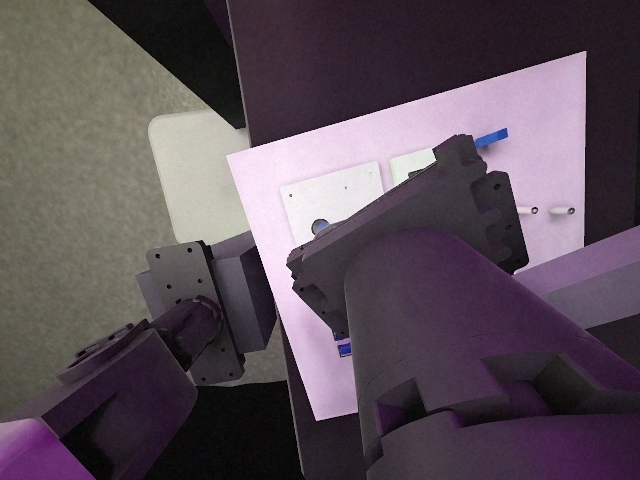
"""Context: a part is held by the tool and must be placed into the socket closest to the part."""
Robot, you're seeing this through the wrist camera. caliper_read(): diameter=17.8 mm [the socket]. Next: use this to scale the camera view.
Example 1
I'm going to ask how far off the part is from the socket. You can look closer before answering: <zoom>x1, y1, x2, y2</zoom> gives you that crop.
<zoom>260, 180, 360, 280</zoom>
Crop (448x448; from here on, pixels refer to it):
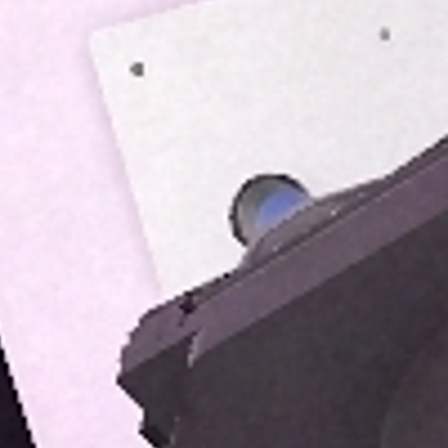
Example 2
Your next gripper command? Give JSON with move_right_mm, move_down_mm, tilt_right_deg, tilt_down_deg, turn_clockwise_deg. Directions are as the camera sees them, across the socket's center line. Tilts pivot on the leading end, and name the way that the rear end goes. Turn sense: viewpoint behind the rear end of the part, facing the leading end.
{"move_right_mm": -4.0, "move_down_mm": -0.3, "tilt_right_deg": -7, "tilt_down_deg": -10, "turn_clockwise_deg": 0}
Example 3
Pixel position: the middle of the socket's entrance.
(271, 215)
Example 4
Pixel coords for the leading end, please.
(287, 219)
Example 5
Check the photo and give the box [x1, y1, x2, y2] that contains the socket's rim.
[237, 180, 307, 250]
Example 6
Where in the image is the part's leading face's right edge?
(318, 218)
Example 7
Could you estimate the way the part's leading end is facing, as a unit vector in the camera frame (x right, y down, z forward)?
[-0.13, -0.36, 0.93]
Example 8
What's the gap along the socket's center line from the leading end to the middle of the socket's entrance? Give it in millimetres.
Hard to tell when looking along the axis: probably 0 to 23 mm. A look from the side would settle it.
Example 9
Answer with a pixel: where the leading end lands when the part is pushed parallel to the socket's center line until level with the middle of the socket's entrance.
(287, 217)
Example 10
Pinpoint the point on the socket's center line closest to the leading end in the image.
(271, 218)
